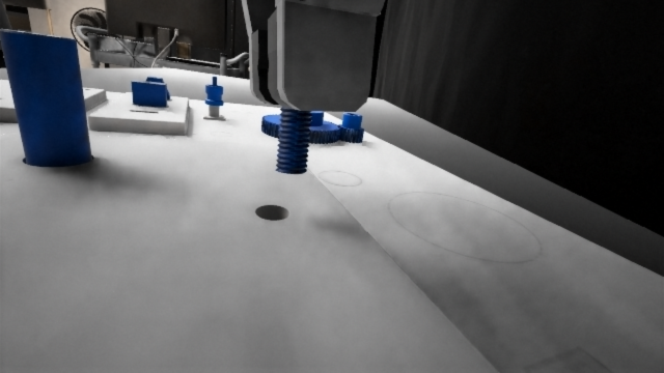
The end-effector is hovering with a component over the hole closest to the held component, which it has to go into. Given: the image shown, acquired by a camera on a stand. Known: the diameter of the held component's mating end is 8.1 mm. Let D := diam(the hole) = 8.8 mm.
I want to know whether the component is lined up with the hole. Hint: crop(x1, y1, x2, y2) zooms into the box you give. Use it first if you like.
crop(190, 60, 380, 250)
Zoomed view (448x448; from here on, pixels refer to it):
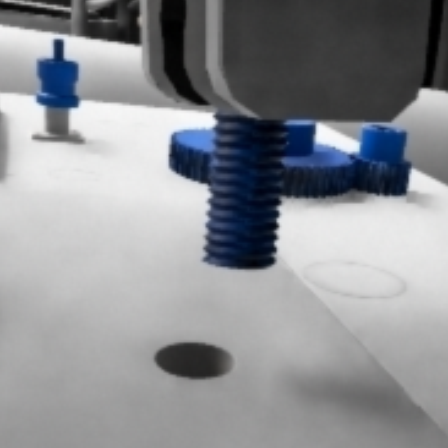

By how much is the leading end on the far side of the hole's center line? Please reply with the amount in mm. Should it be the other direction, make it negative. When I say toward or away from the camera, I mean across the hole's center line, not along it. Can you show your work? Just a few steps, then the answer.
Leading end at (239, 262), hole at (196, 359)
Gap along the axis ≈ 12.0 mm
Pushed straight in, it lands at (229, 358)
Its miss has a component of 2.9 px away from the camera
Scale that way ≈ 3.82 px/mm
Offset = 2.9 / 3.82 = 0.8 mm
=> 0.8

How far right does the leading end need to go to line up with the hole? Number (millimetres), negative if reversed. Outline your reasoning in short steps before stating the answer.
Leading end at (239, 262), hole at (196, 359)
Gap along the axis ≈ 12.0 mm
Pushed straight in, it lands at (229, 358)
Its miss has a component of 32.9 px right
Scale that way ≈ 8.72 px/mm
Offset = 32.9 / 8.72 = 3.8 mm
=> -3.8

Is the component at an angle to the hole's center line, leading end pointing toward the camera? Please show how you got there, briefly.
If it were straight, the component would be seen about 71° from end-on
It's seen about 79° from end-on
Its upper end leans 79 - 71 = 8° away from the camera, so its leading end points toward the camera
=> yes

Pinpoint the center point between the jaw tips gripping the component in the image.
(255, 121)

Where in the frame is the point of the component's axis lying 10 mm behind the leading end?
(247, 171)

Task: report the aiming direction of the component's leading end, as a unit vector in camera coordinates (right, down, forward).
[-0.12, 0.97, 0.23]

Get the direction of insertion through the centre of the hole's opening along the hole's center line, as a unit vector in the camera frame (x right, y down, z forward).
[-0.14, 0.93, 0.35]

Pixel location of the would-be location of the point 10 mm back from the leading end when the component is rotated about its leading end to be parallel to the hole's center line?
(248, 173)
